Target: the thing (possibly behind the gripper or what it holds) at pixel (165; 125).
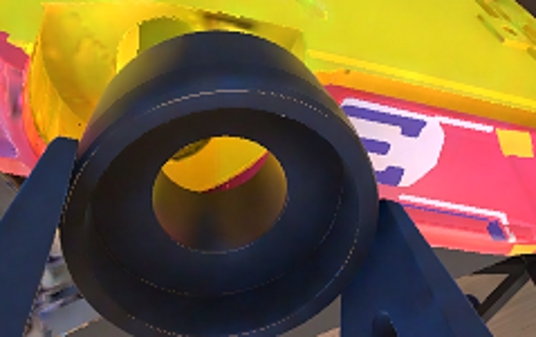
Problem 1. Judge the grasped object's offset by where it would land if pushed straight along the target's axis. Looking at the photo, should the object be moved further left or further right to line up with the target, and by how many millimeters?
Further left, 8.6 mm

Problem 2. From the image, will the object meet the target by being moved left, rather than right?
Yes

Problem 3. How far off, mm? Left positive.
-8.6 mm

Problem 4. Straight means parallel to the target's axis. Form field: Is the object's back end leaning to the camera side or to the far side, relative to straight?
The back end leans 9° to the camera side.

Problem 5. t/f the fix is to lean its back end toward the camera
false

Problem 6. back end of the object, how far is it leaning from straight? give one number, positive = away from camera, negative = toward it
-9°
